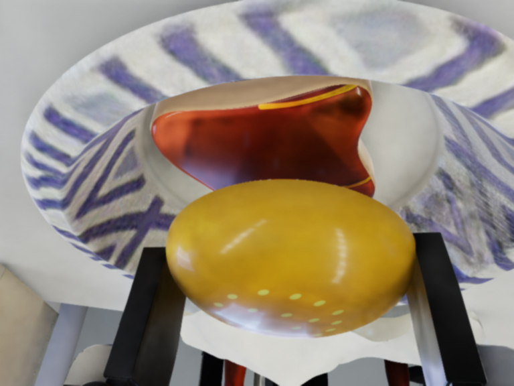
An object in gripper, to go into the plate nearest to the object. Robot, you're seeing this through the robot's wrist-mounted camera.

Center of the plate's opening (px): [285, 243]
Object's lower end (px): [287, 259]
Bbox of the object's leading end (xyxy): [168, 176, 414, 310]
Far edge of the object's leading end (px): [286, 310]
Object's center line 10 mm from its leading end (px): [286, 290]
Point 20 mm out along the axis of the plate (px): [284, 307]
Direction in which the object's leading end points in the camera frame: [0.09, -0.75, 0.66]
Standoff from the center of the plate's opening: 6 mm
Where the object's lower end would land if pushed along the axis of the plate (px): [287, 241]
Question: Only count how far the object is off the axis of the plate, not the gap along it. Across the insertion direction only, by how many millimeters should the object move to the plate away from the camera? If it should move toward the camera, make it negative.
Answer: +1 mm
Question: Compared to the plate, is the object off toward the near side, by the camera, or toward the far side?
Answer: Toward the near side, 1 mm.
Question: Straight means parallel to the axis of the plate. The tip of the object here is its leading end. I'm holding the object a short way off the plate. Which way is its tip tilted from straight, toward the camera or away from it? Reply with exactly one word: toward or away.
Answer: away
